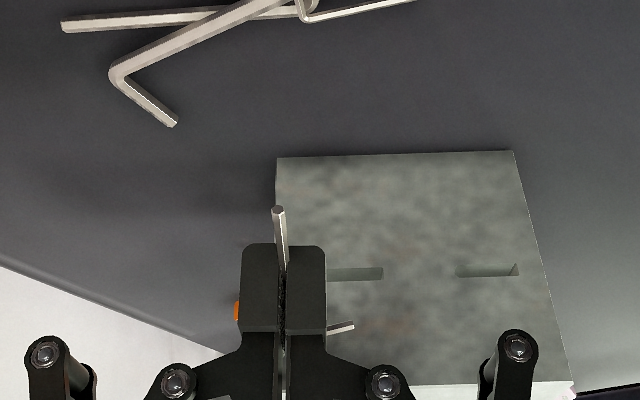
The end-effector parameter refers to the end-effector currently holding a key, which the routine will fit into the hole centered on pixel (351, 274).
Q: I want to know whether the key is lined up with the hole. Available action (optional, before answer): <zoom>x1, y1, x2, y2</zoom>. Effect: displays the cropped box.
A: <zoom>160, 90, 470, 400</zoom>
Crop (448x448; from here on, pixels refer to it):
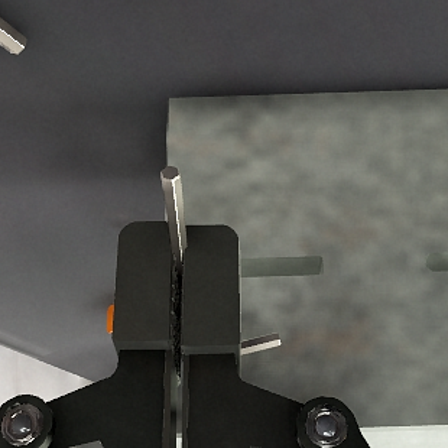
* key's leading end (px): (234, 352)
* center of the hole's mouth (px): (277, 266)
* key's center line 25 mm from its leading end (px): (233, 282)
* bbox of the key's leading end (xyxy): [189, 336, 279, 368]
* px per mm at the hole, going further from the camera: 4.5
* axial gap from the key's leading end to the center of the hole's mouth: 10 mm
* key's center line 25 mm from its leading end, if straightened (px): (231, 295)
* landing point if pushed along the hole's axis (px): (235, 371)

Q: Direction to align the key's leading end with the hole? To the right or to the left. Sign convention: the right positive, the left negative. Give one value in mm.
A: 8

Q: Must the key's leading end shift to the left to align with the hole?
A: no

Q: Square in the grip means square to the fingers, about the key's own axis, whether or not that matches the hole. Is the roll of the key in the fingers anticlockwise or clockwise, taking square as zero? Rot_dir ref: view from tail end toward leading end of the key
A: anticlockwise

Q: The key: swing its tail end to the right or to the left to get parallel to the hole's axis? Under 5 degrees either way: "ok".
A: ok

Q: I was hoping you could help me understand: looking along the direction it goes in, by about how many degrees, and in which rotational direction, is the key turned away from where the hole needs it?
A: 13.4° counterclockwise

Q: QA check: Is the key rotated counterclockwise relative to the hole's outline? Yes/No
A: Yes

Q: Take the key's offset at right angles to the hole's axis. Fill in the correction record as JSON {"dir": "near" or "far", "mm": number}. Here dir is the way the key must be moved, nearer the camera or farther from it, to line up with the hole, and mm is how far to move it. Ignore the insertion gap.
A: {"dir": "far", "mm": 22}

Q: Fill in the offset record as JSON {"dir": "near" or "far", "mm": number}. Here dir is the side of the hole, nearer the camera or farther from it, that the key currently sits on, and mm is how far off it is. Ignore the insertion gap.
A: {"dir": "near", "mm": 22}

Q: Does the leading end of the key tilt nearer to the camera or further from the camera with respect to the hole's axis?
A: nearer

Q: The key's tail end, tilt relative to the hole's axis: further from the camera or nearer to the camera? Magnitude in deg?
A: 5.2 degrees further
